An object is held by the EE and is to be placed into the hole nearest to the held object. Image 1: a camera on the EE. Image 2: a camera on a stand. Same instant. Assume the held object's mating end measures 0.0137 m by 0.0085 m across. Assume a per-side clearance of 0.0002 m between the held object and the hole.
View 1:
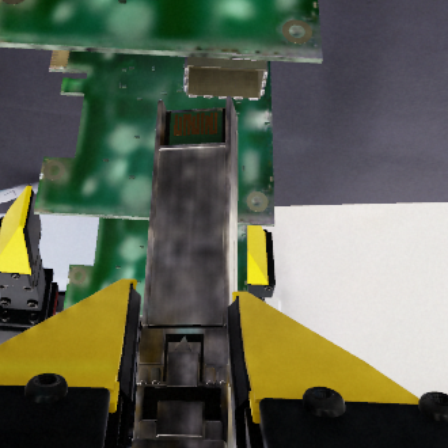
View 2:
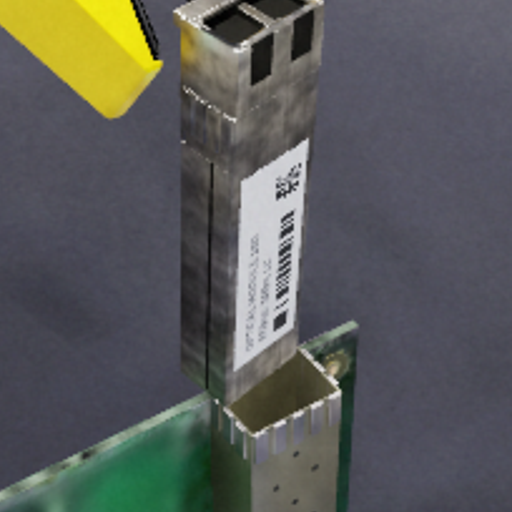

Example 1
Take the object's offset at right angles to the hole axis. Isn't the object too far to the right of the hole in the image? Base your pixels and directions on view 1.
No
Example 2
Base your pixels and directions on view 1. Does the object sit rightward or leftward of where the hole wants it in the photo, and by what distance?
Leftward, 4.8 mm
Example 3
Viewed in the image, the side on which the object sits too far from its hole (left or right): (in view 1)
Left
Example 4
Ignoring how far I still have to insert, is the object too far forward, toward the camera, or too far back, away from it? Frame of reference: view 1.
It's too far forward.
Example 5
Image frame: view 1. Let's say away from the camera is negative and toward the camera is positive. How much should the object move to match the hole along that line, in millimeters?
-1.7 mm
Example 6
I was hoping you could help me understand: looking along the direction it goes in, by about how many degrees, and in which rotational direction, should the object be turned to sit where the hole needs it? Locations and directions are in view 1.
12° clockwise
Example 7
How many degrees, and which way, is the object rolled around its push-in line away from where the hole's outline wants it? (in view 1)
12° counterclockwise.
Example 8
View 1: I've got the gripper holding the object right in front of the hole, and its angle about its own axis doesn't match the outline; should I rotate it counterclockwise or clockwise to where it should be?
Rotate it 12° clockwise.
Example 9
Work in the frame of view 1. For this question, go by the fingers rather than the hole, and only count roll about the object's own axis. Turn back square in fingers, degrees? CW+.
+13°
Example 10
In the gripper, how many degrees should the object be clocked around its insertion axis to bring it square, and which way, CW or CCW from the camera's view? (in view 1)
13° CW
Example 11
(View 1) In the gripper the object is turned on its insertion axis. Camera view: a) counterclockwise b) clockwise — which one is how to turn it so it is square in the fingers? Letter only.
b
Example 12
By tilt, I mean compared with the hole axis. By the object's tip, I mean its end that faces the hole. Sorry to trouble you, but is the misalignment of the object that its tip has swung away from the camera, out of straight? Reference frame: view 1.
No
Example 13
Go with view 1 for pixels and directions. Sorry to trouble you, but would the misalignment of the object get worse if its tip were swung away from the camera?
No
